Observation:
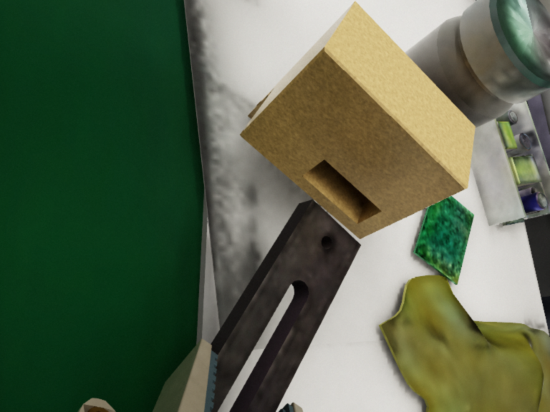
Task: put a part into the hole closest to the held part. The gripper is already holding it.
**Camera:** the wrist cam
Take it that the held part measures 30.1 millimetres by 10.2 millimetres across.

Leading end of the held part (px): [330, 224]
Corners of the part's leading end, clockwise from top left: [298, 203], [312, 199], [361, 245], [345, 246]
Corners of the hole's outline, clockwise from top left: [302, 175], [324, 159], [381, 211], [357, 224]
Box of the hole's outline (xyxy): [302, 159, 381, 224]
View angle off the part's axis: 63 degrees
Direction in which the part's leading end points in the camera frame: [0.49, -0.75, 0.43]
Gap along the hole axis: 19.6 mm
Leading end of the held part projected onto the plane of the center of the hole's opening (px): [342, 193]
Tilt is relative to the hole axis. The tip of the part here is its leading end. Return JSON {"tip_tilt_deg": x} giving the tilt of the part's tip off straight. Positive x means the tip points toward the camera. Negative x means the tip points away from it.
{"tip_tilt_deg": 13}
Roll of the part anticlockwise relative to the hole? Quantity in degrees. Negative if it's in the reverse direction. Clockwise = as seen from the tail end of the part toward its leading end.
-5
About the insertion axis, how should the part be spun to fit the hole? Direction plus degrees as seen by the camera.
CCW 5°
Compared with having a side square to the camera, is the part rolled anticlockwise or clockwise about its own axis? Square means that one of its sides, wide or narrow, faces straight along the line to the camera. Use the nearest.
Clockwise
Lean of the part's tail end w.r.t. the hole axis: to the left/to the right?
Left
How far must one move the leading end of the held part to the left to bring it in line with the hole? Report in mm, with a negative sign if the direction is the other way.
0.4
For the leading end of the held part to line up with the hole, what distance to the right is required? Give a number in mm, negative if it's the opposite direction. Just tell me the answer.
-0.4
